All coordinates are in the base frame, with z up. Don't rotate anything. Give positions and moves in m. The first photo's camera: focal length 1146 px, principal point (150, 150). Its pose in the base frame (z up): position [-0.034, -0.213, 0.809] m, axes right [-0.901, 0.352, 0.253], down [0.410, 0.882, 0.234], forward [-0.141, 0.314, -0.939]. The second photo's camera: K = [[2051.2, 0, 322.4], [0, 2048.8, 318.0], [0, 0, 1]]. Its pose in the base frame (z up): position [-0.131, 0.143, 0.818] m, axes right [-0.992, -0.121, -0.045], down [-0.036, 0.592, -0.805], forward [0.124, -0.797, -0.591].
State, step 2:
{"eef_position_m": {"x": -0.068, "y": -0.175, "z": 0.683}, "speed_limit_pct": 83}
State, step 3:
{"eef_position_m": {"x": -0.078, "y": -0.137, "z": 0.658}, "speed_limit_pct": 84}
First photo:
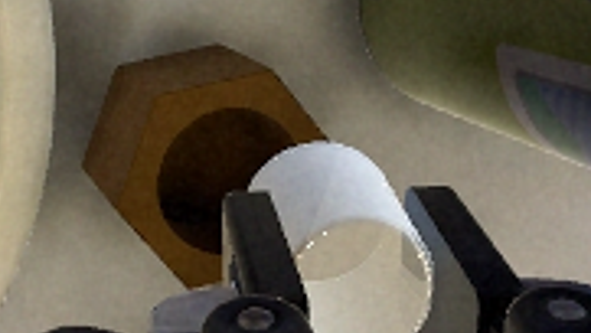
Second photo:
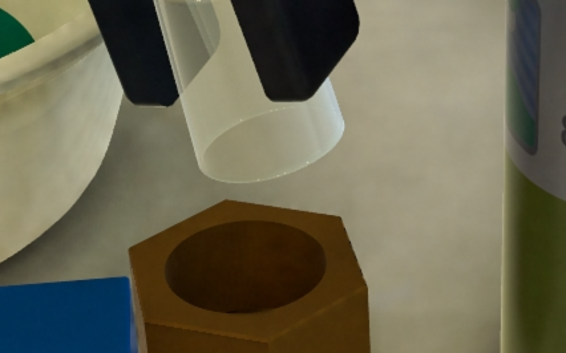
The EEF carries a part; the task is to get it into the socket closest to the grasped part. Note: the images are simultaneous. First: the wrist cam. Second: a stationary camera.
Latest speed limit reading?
84%

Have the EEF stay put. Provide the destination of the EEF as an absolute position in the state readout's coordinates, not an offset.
{"x": -0.078, "y": -0.137, "z": 0.658}
